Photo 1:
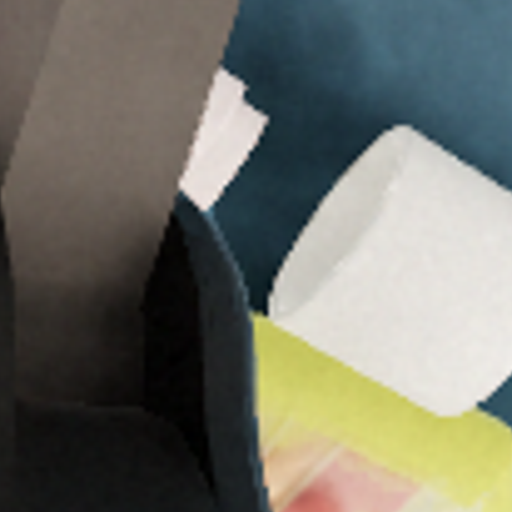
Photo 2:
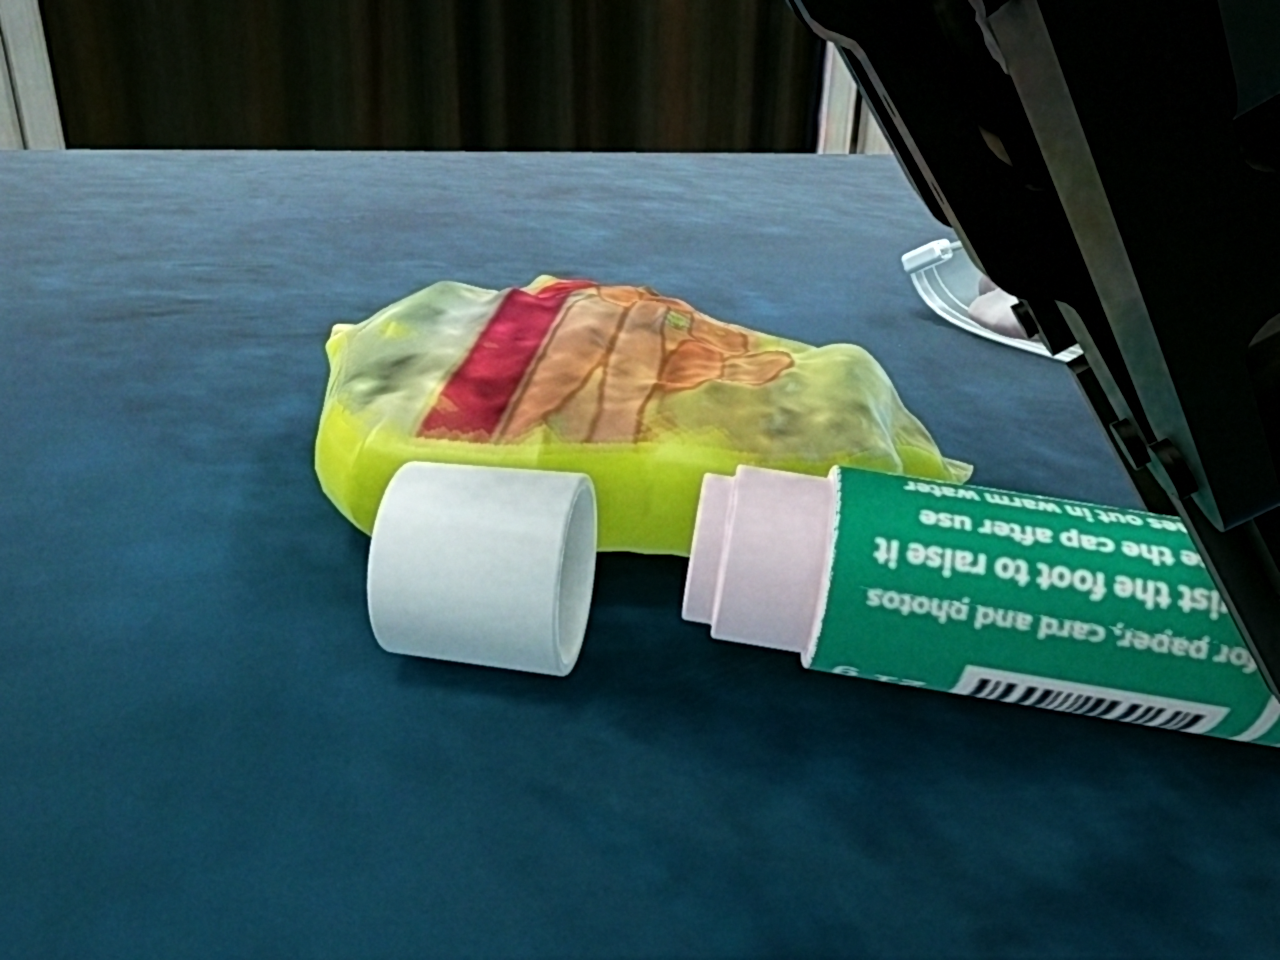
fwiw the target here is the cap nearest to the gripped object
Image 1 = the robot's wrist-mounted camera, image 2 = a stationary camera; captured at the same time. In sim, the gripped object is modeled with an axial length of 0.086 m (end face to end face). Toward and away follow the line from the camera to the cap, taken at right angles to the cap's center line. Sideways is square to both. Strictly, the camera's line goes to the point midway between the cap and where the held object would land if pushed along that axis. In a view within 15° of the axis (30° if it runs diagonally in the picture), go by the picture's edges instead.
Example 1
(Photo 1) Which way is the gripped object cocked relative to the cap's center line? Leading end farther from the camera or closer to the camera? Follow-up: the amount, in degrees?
closer, 5 degrees
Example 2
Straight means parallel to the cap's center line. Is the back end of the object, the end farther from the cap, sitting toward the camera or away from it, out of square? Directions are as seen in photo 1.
Away from it
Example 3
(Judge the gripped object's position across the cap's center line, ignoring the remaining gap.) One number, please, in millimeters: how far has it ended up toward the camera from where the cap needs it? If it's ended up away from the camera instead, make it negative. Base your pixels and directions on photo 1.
+3 mm
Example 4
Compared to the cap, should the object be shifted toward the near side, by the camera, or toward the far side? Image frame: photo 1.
Toward the far side, 3 mm.
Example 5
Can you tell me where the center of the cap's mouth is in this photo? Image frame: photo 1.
(337, 222)
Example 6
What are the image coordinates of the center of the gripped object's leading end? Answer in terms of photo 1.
(215, 188)
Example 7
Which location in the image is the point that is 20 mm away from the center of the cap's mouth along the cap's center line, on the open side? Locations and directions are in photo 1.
(193, 131)
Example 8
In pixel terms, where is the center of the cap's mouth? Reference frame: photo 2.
(578, 574)
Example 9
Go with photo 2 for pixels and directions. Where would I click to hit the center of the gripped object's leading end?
(693, 545)
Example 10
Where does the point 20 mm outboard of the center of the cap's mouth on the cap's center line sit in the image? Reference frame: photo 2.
(731, 590)
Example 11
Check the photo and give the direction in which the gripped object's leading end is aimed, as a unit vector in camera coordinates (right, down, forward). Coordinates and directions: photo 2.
[-0.99, -0.15, 0.07]
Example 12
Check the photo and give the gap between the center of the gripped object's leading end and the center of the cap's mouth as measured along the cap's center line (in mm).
15 mm
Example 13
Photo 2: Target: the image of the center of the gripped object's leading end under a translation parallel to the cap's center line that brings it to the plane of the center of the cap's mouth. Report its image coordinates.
(581, 534)
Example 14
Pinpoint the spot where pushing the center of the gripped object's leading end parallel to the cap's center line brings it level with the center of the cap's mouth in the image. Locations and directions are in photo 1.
(323, 256)
